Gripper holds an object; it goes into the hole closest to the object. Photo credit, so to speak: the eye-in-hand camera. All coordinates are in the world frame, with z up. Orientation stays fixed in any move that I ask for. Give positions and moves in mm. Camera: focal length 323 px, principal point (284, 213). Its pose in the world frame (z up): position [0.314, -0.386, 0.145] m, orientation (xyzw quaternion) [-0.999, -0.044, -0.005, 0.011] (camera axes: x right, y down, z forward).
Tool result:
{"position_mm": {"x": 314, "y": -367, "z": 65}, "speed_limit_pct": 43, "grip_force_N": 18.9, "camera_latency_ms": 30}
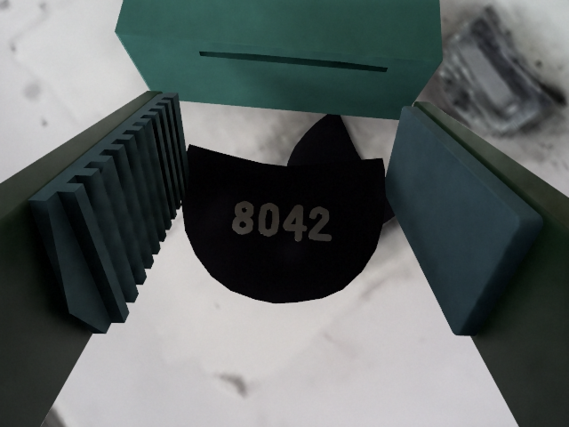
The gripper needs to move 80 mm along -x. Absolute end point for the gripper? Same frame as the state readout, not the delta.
{"x": 234, "y": -367, "z": 65}

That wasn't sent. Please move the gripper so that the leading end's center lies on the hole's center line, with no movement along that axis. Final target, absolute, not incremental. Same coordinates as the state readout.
{"x": 314, "y": -367, "z": 67}

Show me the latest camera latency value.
30 ms
